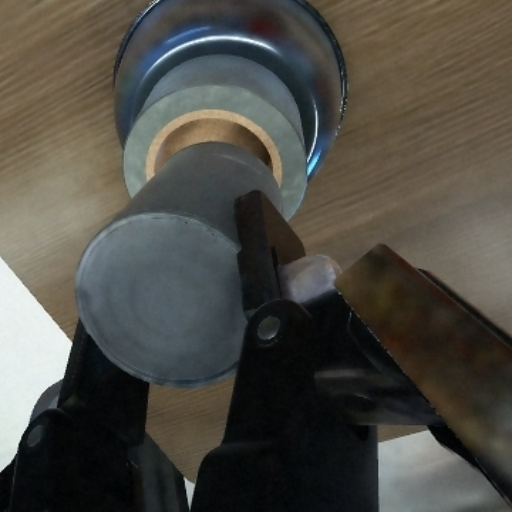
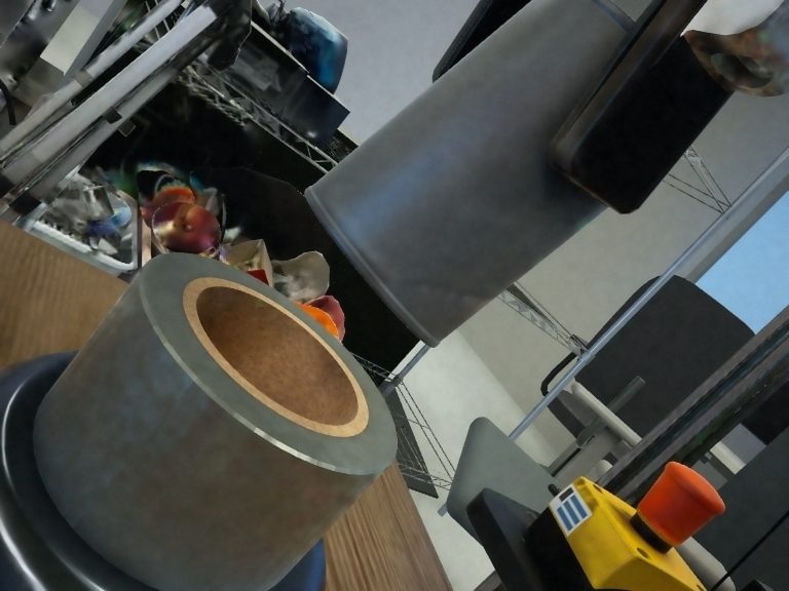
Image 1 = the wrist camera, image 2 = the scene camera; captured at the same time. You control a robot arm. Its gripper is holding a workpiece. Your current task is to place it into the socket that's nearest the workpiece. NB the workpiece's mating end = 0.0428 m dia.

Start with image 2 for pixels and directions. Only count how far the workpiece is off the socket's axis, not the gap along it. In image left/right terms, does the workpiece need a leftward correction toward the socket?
Yes

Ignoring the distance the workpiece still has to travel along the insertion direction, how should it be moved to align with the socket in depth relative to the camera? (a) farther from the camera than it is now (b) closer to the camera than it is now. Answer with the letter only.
a

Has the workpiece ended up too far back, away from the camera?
No

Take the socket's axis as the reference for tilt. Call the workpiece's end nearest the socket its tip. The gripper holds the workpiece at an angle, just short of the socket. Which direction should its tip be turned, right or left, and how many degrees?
Right, 10 degrees

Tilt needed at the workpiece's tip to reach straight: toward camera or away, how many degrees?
Away, 6°
